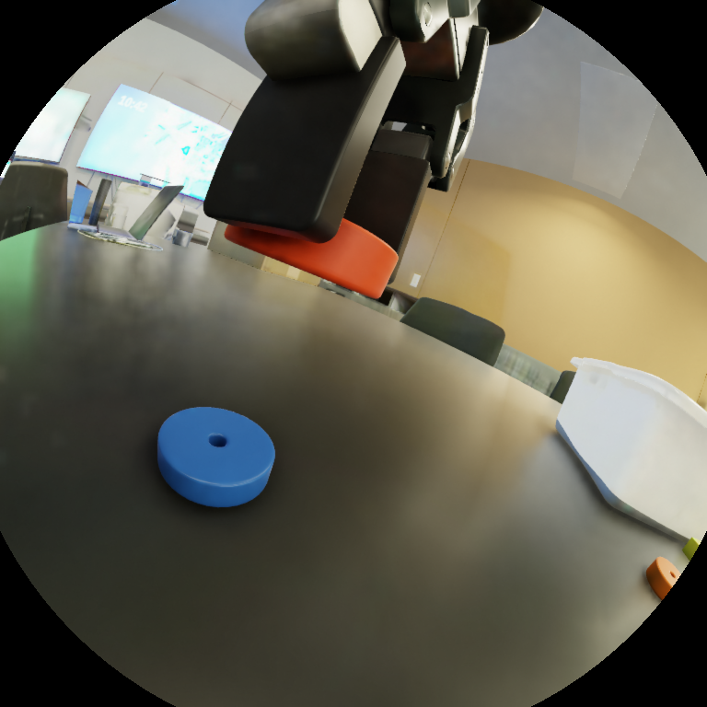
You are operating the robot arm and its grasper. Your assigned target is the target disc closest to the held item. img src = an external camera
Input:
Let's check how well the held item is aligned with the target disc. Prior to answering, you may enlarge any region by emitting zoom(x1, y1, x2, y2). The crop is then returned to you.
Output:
zoom(40, 210, 470, 640)
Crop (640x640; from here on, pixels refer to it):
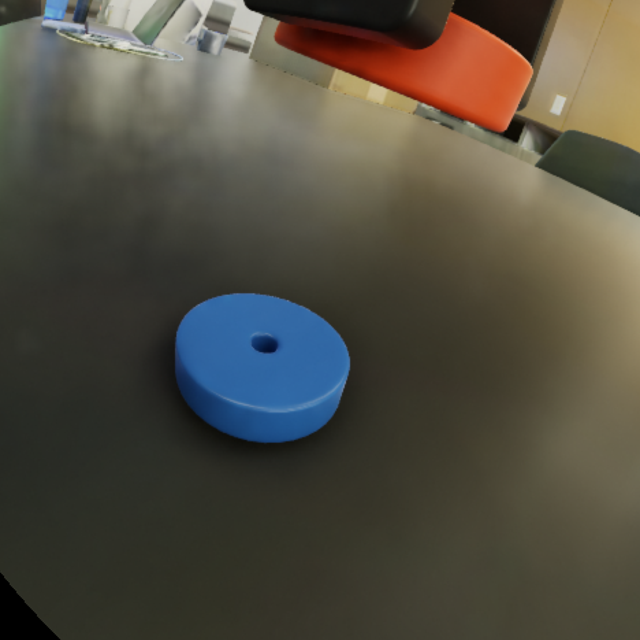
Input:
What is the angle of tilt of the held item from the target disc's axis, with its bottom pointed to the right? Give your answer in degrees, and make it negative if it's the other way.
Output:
-1
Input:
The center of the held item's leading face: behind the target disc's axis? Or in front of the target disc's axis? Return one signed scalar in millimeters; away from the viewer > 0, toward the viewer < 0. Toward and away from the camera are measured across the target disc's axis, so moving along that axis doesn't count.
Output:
-5
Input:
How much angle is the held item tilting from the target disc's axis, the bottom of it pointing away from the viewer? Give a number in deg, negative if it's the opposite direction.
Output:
+1
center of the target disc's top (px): [264, 341]
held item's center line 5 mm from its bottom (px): [402, 55]
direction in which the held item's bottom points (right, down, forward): [-0.39, 0.89, 0.23]
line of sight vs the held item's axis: 89°
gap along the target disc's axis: 51 mm
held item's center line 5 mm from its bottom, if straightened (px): [401, 54]
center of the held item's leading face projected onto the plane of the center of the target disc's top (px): [303, 369]
